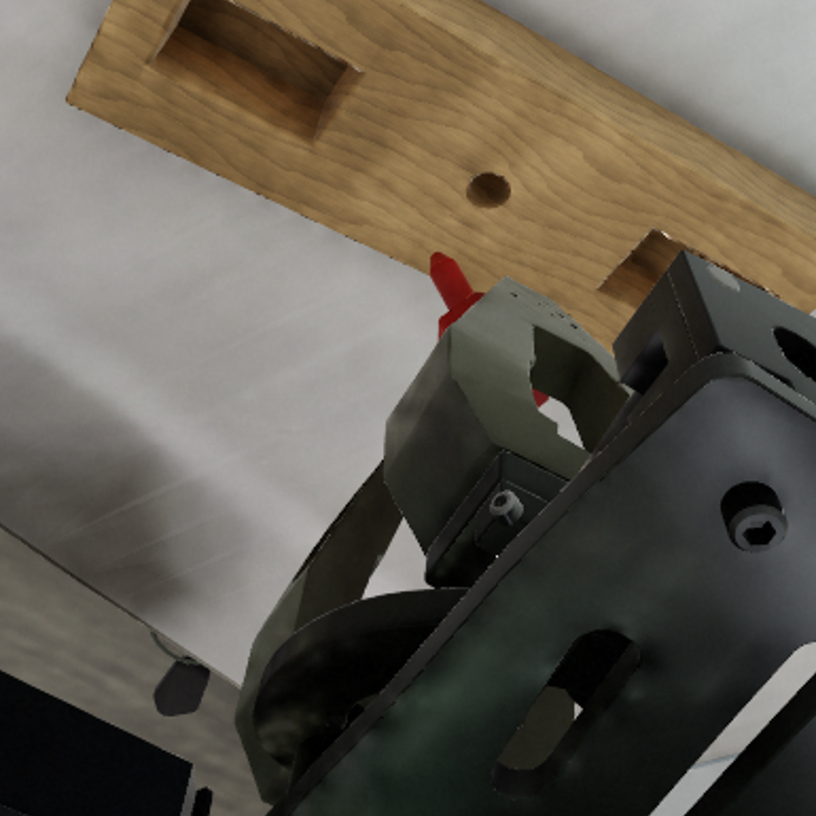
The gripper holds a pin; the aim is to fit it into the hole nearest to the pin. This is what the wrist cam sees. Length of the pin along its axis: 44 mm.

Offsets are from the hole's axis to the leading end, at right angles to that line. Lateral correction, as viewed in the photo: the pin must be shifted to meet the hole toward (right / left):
Right

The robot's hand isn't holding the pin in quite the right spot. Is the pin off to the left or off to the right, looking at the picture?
It's off to the left.

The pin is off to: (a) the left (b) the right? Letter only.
a

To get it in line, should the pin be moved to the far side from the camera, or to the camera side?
To the camera side, 9.9 mm.

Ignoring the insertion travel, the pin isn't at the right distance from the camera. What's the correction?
Bring it closer to the camera.

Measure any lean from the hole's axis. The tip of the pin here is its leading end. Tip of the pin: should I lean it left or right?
Right.

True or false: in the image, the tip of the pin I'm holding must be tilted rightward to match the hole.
True

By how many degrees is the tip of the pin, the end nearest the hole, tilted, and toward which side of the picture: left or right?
24° to the left
